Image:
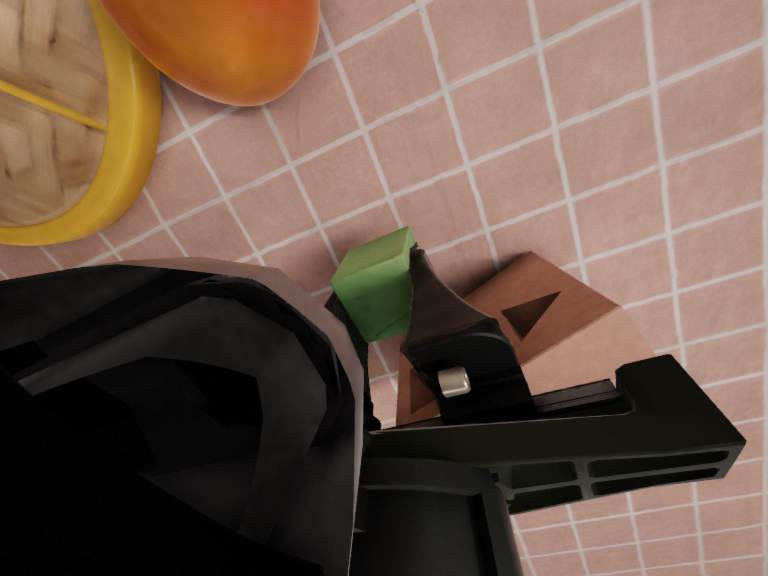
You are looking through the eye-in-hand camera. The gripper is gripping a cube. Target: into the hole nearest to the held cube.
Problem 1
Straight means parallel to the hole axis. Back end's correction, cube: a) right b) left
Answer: b
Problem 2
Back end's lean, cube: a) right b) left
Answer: a
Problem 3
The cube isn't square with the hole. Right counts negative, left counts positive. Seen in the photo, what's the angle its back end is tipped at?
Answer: -12°
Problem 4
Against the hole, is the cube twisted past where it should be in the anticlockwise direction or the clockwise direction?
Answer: clockwise
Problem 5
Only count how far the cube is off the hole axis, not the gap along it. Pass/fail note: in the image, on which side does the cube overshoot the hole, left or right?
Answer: Right
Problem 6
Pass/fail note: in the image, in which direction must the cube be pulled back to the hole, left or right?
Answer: Left
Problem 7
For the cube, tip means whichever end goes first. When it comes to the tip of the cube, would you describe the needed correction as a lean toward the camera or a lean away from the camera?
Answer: Toward
